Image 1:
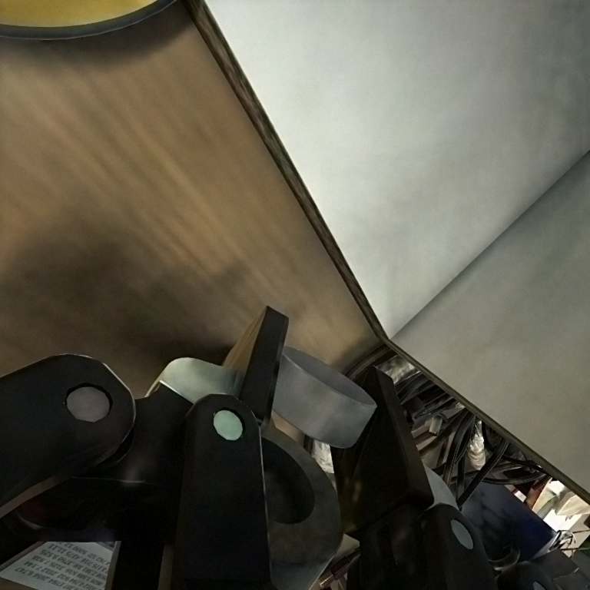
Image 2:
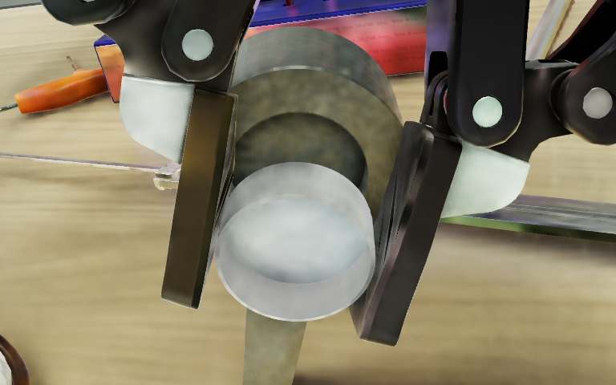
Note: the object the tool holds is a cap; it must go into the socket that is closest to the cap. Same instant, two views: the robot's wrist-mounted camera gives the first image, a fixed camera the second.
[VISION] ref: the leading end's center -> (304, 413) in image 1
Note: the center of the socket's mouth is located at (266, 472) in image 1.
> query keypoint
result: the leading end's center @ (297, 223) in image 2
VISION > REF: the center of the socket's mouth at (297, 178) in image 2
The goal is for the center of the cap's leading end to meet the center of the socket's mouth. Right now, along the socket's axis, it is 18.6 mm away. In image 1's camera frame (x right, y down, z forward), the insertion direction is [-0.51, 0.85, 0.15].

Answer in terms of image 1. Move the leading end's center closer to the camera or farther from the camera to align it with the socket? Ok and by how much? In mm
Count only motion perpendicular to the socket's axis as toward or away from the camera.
0.3 mm closer

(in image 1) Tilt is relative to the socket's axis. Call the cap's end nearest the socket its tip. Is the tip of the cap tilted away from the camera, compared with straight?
No

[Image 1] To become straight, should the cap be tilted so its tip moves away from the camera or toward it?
It should be tilted so its tip moves away from the camera.
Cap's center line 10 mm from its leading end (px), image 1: (324, 379)
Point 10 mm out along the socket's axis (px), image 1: (286, 441)
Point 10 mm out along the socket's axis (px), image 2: (297, 200)
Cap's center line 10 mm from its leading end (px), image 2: (295, 256)
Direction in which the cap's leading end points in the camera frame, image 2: [0.02, -0.55, 0.83]
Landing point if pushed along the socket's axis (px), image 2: (296, 179)
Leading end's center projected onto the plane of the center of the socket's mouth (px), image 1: (266, 472)

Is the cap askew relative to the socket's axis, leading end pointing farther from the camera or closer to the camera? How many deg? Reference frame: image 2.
7 deg closer
